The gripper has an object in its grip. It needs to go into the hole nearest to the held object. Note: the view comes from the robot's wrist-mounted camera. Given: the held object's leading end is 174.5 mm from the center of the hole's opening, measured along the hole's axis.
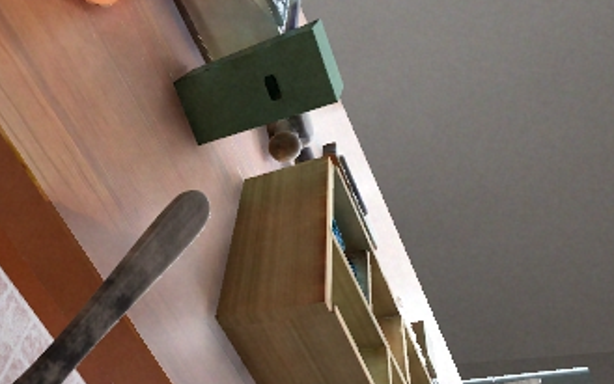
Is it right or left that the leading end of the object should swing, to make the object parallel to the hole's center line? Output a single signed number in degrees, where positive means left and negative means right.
+14
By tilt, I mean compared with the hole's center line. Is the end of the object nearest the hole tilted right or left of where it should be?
right
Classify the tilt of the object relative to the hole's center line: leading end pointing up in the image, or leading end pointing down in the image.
Up
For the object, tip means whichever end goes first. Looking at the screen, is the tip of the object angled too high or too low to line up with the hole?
Too high
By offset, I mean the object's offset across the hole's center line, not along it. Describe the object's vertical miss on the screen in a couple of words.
Too far up
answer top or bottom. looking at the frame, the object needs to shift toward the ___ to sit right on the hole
bottom
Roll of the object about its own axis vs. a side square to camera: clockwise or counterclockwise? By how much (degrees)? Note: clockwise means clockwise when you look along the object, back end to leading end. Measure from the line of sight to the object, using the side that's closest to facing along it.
Clockwise, 28°
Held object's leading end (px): (202, 197)
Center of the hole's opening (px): (272, 87)
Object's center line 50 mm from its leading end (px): (109, 303)
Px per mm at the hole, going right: 1.8
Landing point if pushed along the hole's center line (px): (285, 82)
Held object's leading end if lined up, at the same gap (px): (182, 204)
